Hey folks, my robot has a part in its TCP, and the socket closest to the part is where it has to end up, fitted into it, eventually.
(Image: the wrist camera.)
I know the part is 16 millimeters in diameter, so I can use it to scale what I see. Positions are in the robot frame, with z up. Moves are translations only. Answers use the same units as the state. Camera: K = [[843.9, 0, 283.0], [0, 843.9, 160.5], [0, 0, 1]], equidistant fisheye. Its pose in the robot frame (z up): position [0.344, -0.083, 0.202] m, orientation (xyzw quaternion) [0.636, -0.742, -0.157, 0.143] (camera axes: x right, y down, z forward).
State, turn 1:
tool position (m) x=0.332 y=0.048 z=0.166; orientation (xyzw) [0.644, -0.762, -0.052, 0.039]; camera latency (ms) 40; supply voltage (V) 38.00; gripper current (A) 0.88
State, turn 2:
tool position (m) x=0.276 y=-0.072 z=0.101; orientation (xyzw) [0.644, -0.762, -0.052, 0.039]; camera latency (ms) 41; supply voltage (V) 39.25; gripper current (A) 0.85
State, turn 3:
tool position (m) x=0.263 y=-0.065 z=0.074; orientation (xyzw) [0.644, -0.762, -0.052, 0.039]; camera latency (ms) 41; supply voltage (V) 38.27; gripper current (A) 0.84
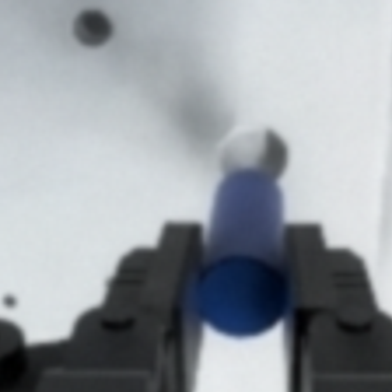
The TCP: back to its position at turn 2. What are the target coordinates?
x=0.276 y=-0.072 z=0.101
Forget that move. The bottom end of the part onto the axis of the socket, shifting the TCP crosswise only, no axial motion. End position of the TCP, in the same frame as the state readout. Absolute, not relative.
x=0.266 y=-0.066 z=0.074
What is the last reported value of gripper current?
0.84 A
